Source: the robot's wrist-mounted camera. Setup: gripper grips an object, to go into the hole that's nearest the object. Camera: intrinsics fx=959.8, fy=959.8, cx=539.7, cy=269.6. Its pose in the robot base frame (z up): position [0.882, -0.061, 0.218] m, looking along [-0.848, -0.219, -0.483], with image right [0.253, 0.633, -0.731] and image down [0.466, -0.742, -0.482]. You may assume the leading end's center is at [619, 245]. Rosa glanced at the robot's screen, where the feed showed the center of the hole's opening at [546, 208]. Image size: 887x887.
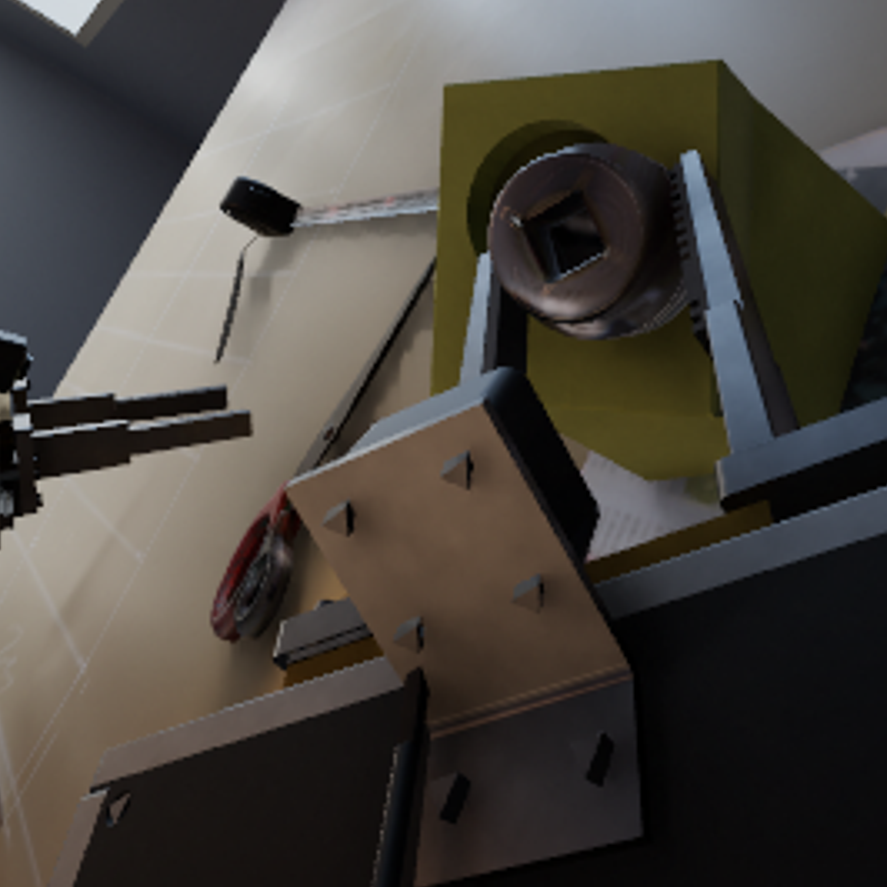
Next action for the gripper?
Tilt the object's rear end 3° toward the top of the picture and 3° further from the camera, pivoting on its leading end. Move the object 2.9 mm toward the top of the picture and 22.6 mm further from the camera. Then push it straight in.

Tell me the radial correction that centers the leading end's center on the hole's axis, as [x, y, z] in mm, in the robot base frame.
[-17.0, -6.4, 13.7]

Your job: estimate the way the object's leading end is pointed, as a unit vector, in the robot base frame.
[-0.68, 0.02, -0.73]

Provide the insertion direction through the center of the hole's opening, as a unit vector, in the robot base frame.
[-0.63, 0.00, -0.78]

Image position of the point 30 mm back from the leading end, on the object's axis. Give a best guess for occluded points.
[577, 239]

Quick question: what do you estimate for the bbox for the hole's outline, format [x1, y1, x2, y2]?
[466, 119, 632, 298]

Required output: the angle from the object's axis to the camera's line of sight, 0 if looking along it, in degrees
17°

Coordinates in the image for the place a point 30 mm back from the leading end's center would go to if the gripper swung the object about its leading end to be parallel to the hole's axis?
[571, 230]

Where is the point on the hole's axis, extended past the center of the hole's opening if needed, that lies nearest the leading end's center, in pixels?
[542, 207]
